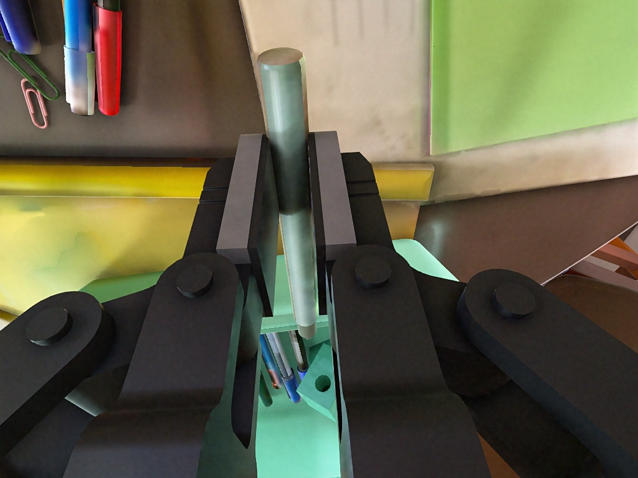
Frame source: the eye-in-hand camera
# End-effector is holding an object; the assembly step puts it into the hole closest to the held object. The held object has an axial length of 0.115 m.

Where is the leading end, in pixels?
[308, 338]
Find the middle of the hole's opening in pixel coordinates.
[322, 383]
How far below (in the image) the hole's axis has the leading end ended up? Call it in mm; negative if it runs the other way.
2.3
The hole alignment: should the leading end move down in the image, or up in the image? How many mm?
up, 2.3 mm
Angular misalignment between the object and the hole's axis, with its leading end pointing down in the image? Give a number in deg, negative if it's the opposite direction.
7
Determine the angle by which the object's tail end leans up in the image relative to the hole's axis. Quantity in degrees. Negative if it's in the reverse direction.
7
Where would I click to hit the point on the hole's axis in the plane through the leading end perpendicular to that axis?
[295, 334]
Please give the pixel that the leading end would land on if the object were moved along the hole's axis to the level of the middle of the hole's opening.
[332, 386]
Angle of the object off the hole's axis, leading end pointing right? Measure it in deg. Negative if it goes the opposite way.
-7
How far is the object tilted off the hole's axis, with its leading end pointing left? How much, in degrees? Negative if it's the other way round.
7
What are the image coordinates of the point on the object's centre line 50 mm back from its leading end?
[301, 265]
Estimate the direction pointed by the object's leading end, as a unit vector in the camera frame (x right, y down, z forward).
[0.02, 0.68, 0.73]
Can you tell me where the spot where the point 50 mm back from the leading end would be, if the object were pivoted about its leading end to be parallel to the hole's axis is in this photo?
[281, 283]
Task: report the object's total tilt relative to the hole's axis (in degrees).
10 deg
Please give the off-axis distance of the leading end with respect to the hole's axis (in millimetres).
6.1 mm
